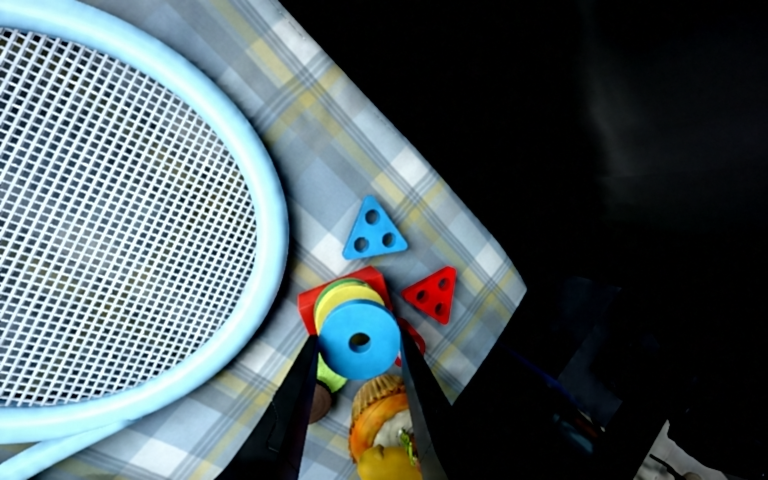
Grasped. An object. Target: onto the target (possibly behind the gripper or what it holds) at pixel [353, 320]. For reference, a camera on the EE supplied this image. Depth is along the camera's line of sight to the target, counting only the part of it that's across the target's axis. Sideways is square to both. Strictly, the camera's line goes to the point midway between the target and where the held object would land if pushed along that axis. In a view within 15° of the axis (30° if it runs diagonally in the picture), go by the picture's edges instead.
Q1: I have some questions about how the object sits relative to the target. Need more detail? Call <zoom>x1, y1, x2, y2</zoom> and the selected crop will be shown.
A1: <zoom>260, 230, 420, 390</zoom>
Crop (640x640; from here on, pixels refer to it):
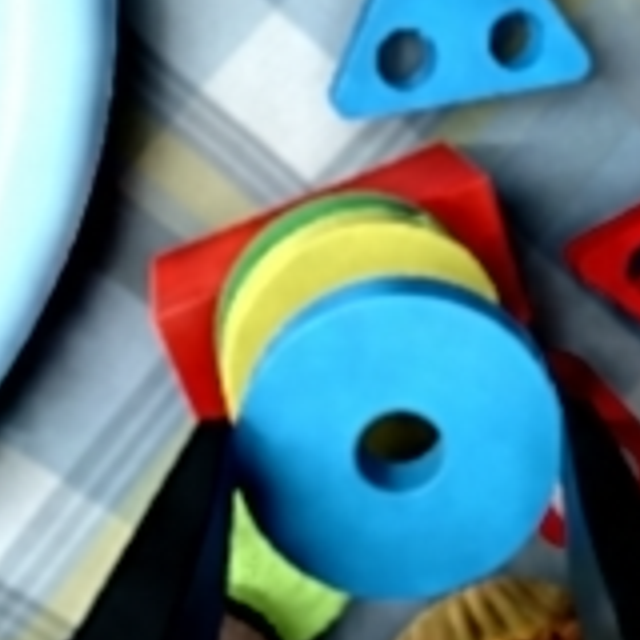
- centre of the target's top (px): (372, 361)
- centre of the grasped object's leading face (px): (401, 422)
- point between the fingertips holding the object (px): (388, 428)
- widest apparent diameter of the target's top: 296 px
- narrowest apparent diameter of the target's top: 255 px
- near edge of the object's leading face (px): (340, 284)
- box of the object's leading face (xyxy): [242, 273, 555, 564]
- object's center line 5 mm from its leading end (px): (400, 441)
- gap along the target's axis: 16.2 mm
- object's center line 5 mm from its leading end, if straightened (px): (409, 440)
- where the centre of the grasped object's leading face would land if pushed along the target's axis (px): (377, 371)
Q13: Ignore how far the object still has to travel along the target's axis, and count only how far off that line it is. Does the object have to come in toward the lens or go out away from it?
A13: in
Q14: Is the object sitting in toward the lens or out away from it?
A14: out
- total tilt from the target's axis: 14°
